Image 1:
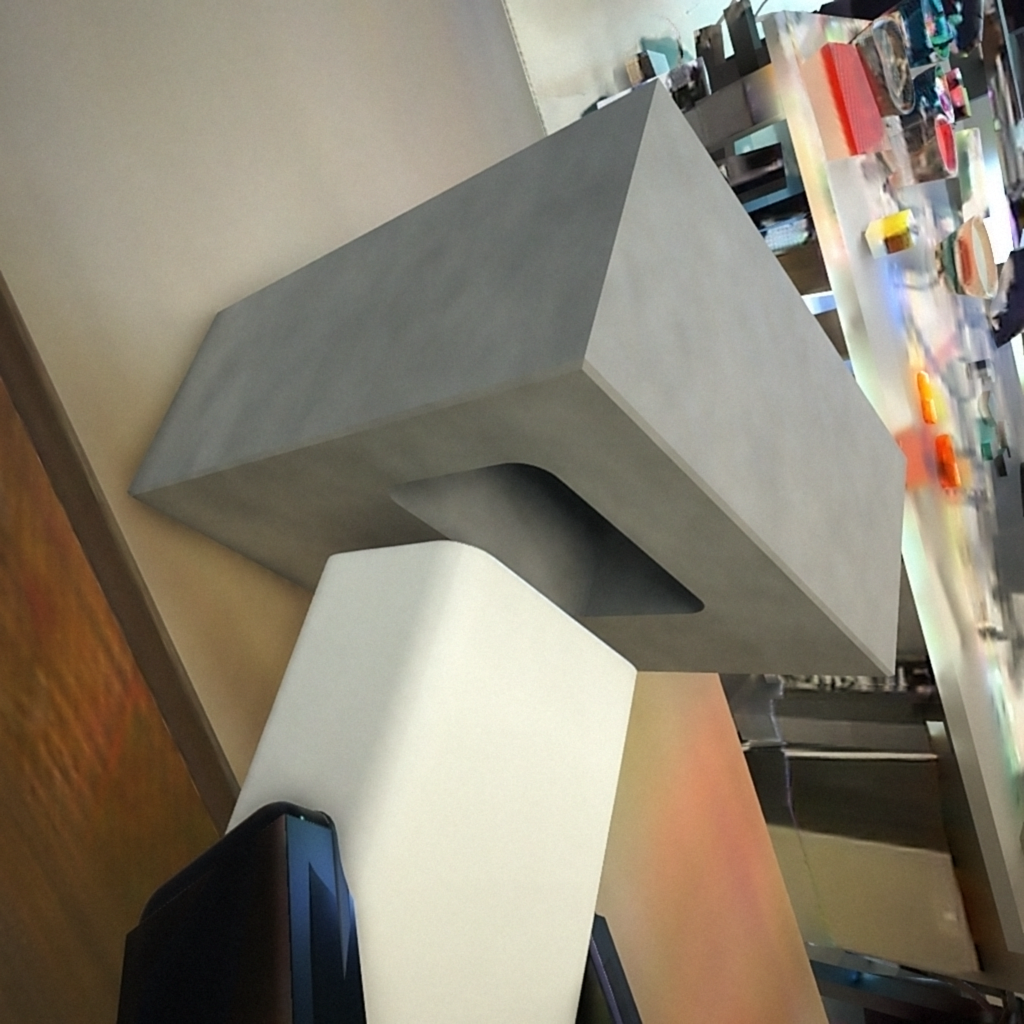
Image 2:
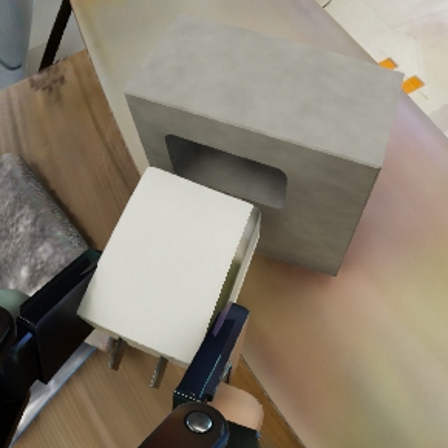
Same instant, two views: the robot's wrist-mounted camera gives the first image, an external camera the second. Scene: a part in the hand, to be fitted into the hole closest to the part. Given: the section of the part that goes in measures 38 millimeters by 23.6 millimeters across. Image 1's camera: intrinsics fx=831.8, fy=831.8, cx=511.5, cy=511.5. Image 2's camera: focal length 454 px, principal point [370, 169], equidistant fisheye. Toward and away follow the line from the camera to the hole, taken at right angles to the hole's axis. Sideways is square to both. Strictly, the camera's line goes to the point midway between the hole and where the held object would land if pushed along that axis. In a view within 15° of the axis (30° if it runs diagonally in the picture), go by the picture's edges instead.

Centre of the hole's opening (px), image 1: [553, 553]
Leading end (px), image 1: [492, 614]
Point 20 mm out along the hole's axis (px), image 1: [514, 707]
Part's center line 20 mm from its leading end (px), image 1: [447, 780]
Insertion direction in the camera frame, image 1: [0.25, -0.87, 0.42]
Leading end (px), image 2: [204, 202]
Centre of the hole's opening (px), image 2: [225, 173]
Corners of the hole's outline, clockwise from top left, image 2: [162, 131], [287, 170], [284, 211], [175, 175]
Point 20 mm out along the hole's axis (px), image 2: [200, 229]
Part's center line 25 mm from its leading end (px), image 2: [172, 274]
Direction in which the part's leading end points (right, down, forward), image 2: [0.22, -0.79, 0.57]
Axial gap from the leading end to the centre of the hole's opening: 9.8 mm
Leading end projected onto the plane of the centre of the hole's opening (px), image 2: [216, 176]
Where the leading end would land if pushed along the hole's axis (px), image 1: [512, 542]
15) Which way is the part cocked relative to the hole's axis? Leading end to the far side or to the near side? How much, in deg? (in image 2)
Far side, 1 degree
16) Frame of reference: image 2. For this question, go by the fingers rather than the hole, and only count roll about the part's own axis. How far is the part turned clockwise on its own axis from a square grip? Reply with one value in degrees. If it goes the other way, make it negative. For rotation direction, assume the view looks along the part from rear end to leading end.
1
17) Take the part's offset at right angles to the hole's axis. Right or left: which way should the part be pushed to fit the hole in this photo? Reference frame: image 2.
It should be pushed to the right.
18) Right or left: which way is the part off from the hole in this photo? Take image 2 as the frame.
It's off to the left.
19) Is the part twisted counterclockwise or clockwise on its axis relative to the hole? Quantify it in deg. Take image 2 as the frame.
Clockwise, 2 degrees
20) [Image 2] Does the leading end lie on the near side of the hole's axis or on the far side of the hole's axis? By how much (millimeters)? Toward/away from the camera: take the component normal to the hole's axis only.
Far side, 4.8 mm
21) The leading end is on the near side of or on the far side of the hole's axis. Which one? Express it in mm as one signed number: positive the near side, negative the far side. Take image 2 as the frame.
-4.8
